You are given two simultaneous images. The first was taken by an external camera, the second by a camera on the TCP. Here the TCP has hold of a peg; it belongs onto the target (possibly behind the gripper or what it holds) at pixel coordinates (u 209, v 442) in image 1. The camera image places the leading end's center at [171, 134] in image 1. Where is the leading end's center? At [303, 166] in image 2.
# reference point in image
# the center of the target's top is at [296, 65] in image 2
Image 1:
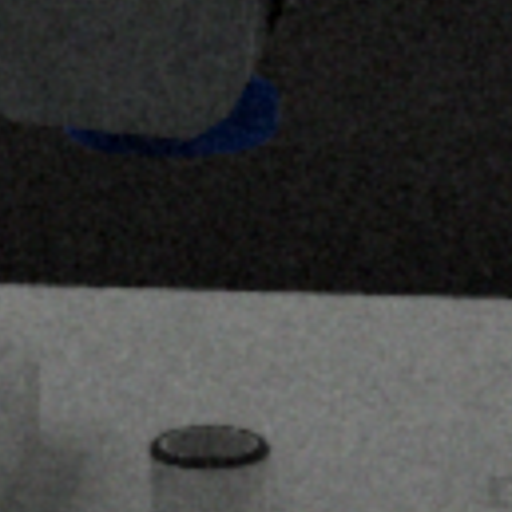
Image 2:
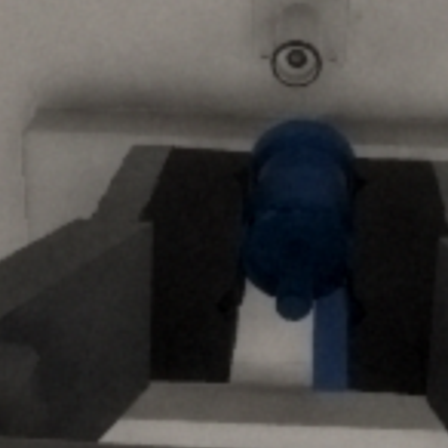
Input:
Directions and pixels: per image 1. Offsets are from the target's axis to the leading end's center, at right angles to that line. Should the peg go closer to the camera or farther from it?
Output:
Farther

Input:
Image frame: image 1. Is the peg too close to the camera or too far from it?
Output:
Too close
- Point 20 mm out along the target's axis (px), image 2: [289, 138]

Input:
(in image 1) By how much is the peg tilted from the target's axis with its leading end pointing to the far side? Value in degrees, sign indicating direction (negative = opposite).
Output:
-1

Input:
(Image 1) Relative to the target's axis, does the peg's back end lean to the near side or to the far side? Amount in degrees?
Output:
Far side, 1°
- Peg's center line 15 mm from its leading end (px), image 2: [296, 253]
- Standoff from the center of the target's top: 22.6 mm
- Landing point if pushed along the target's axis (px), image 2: [308, 78]
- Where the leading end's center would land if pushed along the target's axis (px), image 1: [173, 450]
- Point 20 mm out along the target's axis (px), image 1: [208, 165]
